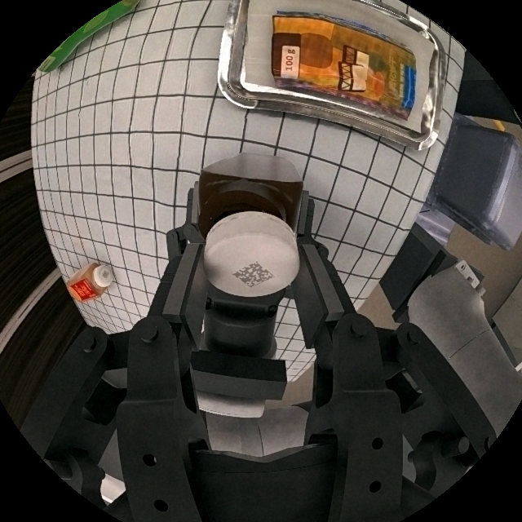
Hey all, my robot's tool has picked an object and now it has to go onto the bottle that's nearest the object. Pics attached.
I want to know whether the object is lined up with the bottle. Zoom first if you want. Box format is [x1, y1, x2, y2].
[180, 140, 350, 310]
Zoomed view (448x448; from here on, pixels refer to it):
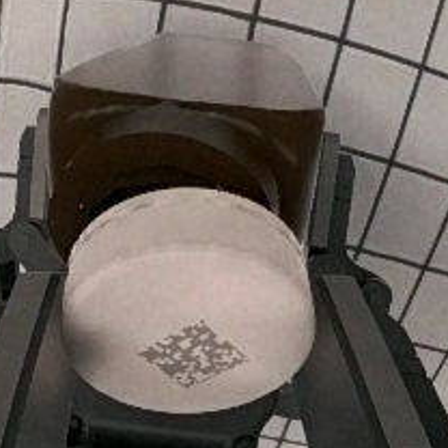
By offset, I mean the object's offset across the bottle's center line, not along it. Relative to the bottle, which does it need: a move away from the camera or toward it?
away
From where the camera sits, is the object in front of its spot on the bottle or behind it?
in front
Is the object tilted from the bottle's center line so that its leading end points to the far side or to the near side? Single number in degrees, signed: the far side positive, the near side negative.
-12
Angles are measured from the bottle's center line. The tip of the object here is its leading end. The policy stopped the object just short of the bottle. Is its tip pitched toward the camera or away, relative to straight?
Its tip is pitched toward the camera.
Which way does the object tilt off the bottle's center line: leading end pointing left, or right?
left
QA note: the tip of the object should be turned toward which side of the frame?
Right
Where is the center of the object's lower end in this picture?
(186, 286)
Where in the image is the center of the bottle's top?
(157, 263)
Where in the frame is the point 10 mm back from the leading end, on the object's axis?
(187, 333)
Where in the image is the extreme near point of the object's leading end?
(219, 189)
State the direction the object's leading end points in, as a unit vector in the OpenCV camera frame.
[-0.05, -0.75, 0.66]
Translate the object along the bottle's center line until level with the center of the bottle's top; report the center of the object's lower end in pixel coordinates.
(191, 264)
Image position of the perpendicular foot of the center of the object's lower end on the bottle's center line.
(150, 285)
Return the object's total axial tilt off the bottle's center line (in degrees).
15
